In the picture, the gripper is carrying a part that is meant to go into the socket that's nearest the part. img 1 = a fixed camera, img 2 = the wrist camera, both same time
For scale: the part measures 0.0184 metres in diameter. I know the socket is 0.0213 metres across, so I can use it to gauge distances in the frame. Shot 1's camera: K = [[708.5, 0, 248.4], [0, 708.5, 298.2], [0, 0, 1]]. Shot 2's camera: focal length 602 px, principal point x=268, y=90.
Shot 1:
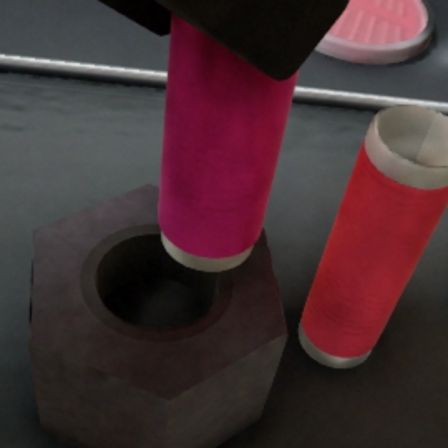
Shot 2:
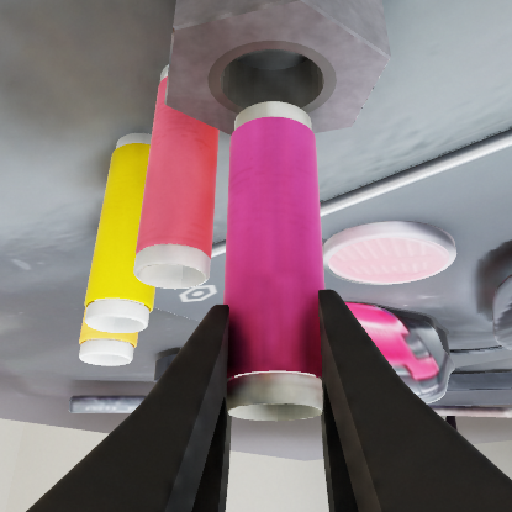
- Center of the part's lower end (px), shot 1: x=207, y=238
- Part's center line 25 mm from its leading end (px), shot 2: x=273, y=228
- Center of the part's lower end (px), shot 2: x=272, y=122
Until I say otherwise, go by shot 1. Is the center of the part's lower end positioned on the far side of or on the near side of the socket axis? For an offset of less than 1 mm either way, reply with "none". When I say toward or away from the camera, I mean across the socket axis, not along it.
Far side
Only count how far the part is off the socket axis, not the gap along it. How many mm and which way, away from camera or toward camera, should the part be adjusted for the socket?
10.4 mm toward the camera.
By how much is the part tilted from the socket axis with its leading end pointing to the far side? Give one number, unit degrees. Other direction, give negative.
0
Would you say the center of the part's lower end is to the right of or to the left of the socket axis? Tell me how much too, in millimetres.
Right, 7.7 mm
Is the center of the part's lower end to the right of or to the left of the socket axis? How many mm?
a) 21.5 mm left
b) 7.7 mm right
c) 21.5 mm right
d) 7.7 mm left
b
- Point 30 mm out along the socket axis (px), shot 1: x=169, y=143
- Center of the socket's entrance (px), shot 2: x=272, y=83
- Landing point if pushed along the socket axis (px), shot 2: x=272, y=119
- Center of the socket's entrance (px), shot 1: x=158, y=279
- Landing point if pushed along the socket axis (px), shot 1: x=206, y=241
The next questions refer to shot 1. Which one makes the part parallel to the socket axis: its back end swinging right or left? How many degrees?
0°
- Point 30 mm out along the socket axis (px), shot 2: x=272, y=218
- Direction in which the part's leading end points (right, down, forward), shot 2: [0.00, -0.79, 0.61]
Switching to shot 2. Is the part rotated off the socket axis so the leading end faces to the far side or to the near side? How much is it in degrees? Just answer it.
0°
